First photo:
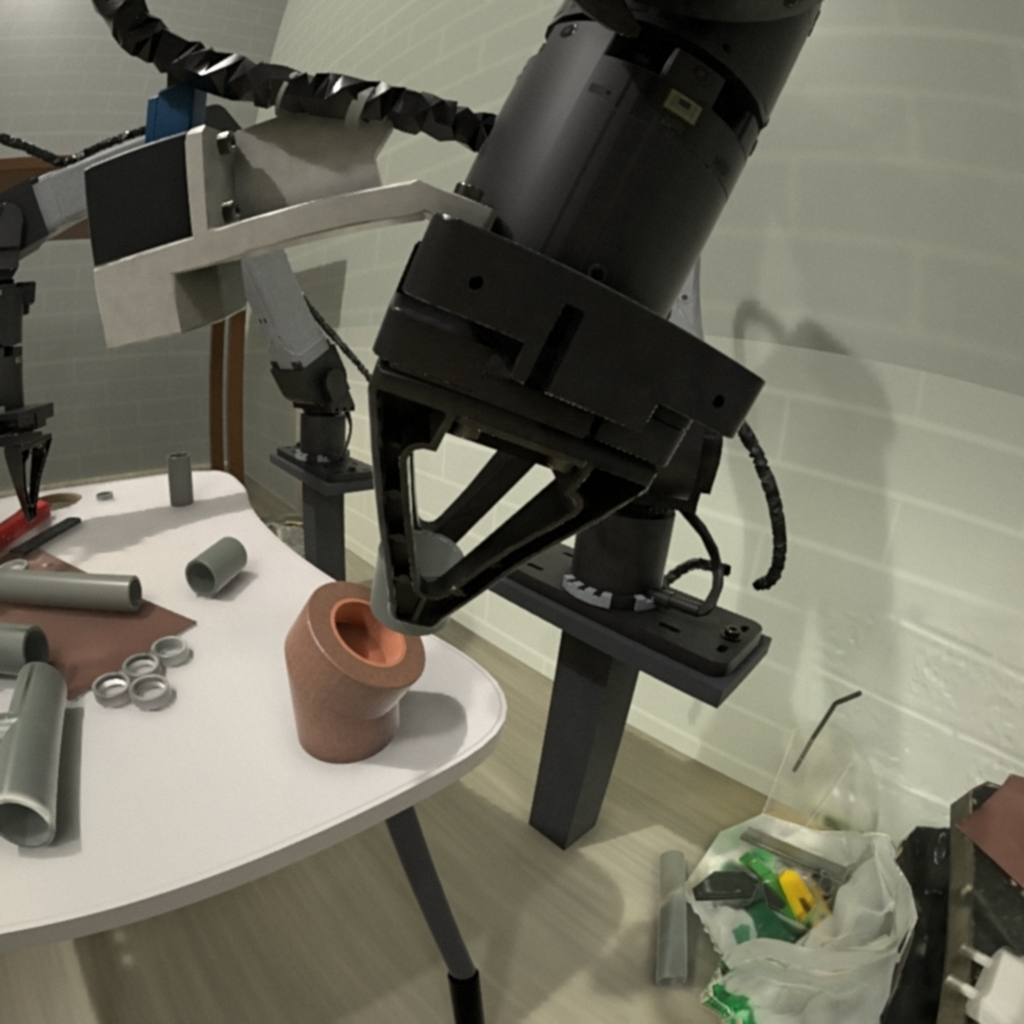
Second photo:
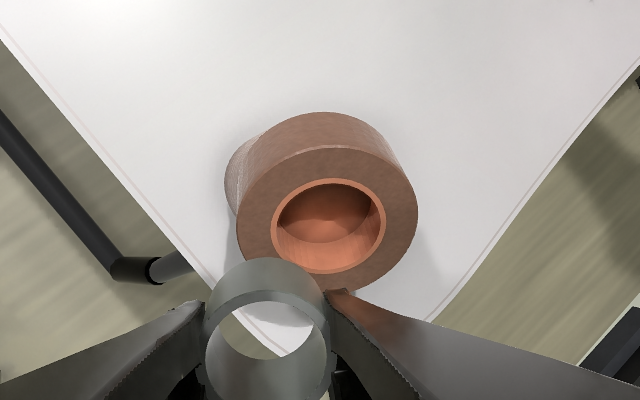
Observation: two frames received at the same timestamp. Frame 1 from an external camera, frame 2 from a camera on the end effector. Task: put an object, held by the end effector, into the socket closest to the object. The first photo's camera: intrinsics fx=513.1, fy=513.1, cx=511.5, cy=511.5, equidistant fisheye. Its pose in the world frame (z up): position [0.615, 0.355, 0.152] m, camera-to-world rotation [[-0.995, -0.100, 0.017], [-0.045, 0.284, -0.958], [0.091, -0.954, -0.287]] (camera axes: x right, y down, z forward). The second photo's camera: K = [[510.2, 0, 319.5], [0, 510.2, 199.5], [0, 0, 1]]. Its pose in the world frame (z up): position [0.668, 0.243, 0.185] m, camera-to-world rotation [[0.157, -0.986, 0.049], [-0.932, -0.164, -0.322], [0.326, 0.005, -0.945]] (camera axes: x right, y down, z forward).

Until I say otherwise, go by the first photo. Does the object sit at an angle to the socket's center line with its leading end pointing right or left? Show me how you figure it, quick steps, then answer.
Leading end at [410, 607]
20 mm back along its center line: [421, 557]
If it were straight, that would be at [445, 565]
The difference has a component of 23.5 px left
At about 3.37 px/mm, that's 23.5 / 3.37 = 7.0 mm
Its tail end leans asin(7.0 / 20) = 20° that way, so its leading end points right
Final answer: Right
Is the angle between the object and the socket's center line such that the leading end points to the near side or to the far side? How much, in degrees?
10 degrees to the far side
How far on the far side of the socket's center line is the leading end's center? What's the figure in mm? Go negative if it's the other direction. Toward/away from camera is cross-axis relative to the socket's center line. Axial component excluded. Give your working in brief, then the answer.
The first photo: leading end at [410, 607], socket at [369, 631]
The second photo: leading end at [266, 313], socket at [328, 228]
Let g be the gap along the axis, d the offset away from the first photo's camera, and s the offset to the right in the first photo
s ≈ 6.1 mm
In the first photo it looks 14.1 mm out along the axis: 0.78 g + 0.63 d - 0.01 s = 14.1
In the second photo it looks -17.7 mm across the axis (right is positive): 0.82 d - 0.57 s = -17.7
Solving: g = 32.2 mm, d = -17.3 mm
Final answer: -17.3
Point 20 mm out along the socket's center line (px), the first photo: [395, 597]
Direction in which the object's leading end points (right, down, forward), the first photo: [-0.27, 0.84, 0.47]
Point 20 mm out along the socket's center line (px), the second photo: [339, 275]
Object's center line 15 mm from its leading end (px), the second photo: [266, 342]
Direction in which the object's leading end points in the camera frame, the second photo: [-0.10, -0.16, 0.98]
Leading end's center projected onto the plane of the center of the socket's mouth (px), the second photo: [263, 229]
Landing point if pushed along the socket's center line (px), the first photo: [363, 665]
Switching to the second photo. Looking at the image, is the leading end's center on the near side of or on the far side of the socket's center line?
Near side
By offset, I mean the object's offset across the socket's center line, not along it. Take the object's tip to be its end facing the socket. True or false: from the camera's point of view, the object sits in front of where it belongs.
True
